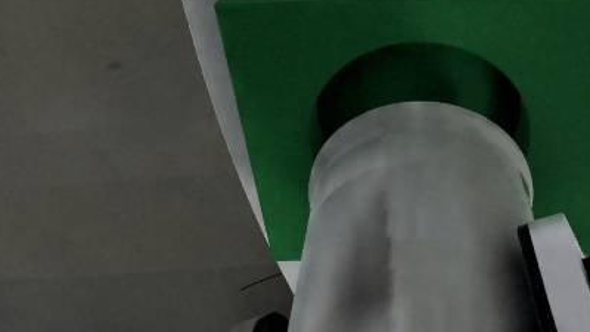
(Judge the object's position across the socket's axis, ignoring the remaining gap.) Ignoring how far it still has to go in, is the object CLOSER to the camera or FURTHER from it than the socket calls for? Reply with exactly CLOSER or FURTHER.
FURTHER

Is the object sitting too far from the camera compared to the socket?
Yes
